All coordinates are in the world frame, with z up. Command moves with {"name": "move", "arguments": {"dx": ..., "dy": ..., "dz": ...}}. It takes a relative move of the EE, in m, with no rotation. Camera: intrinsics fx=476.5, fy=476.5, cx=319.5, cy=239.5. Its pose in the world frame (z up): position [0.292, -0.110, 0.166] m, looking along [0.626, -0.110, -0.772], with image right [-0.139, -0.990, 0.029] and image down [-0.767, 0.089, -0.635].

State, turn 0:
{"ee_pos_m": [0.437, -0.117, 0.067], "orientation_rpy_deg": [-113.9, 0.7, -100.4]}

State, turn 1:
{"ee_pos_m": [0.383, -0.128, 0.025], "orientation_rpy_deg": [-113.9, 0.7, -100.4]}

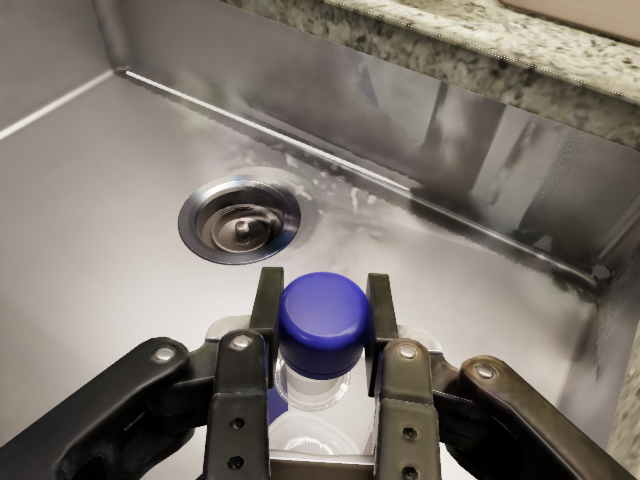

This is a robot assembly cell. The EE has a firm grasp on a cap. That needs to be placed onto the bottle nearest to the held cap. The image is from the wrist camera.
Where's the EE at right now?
[0.383, -0.128, 0.025]

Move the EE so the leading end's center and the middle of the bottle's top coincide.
{"name": "move", "arguments": {"dx": 0.001, "dy": 0.002, "dz": -0.007}}

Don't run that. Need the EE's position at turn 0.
[0.437, -0.117, 0.067]
